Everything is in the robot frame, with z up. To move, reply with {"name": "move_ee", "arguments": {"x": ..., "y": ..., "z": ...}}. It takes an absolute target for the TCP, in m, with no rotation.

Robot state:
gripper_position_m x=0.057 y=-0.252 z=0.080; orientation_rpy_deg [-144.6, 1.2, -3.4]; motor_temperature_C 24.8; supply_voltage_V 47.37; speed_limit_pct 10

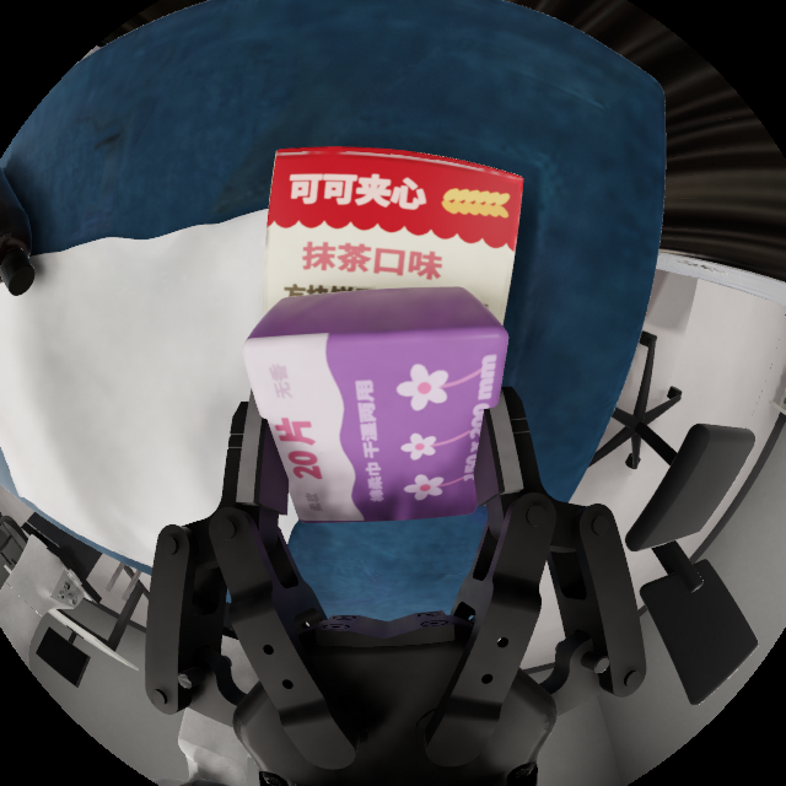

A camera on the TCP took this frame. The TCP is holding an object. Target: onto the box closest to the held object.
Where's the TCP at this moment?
x=0.057 y=-0.252 z=0.080

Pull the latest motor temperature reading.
24.8 C
